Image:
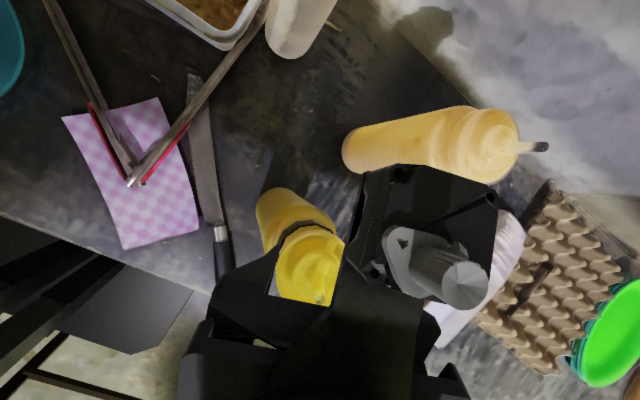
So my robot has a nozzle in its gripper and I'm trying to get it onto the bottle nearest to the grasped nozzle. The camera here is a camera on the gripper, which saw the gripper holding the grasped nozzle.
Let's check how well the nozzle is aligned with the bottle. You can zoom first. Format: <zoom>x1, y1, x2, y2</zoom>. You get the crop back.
<zoom>260, 200, 400, 340</zoom>
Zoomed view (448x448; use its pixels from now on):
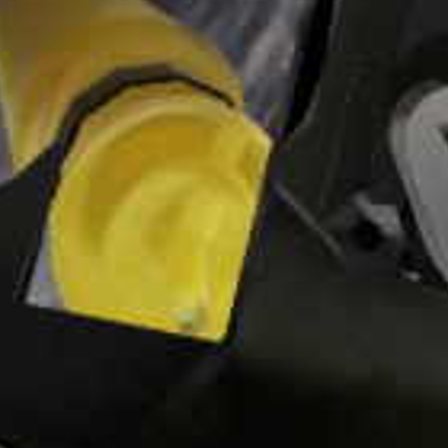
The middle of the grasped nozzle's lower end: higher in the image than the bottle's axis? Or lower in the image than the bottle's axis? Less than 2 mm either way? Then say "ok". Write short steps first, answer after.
Leading end at [172, 214], bottle at [161, 178]
Gap along the axis ≈ 8.9 mm
Pushed straight on, it lands at [163, 199]
Its miss has a component of 21.9 px toward the bottom of the picture
Scale that way ≈ 3.99 px/mm
Offset = 21.9 / 3.99 = 5.5 mm
Answer: lower
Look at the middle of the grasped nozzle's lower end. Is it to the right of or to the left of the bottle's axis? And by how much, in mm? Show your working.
Leading end at [172, 214], bottle at [161, 178]
Gap along the axis ≈ 8.9 mm
Pushed straight on, it lands at [163, 199]
Its miss has a component of 2.2 px to the right
Scale that way ≈ 4.09 px/mm
Offset = 2.2 / 4.09 = 0.5 mm
Answer: 0.5 mm right
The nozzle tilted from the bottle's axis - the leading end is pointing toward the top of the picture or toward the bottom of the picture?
down
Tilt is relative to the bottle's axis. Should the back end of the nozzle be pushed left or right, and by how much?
Right, 10°
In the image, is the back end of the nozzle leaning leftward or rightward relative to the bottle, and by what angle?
Leftward, 10°
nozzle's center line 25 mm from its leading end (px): [181, 256]
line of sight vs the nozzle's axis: 20°
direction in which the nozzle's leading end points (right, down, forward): [-0.09, -0.09, 0.99]
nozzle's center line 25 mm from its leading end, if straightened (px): [203, 262]
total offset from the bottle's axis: 5.5 mm
